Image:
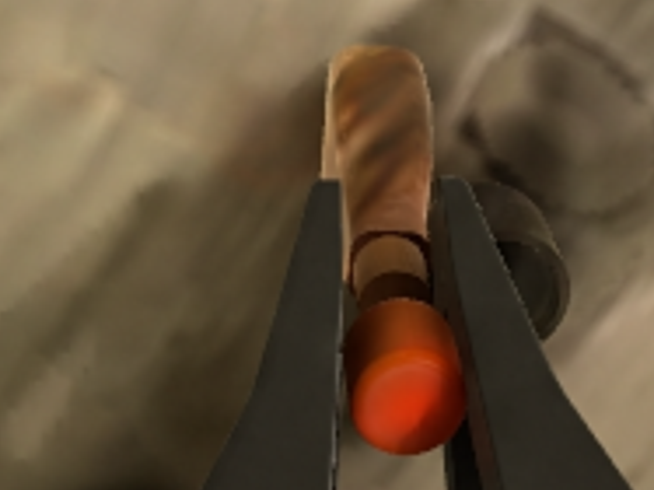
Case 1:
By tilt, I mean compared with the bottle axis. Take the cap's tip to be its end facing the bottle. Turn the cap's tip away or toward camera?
toward
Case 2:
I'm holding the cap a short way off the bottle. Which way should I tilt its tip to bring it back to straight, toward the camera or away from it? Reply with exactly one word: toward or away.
toward
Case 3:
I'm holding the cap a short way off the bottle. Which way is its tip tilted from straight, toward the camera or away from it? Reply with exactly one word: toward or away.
away
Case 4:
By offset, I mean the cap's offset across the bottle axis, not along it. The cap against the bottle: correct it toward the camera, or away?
away
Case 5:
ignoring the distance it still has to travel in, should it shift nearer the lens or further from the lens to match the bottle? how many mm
further from the lens, 1.8 mm
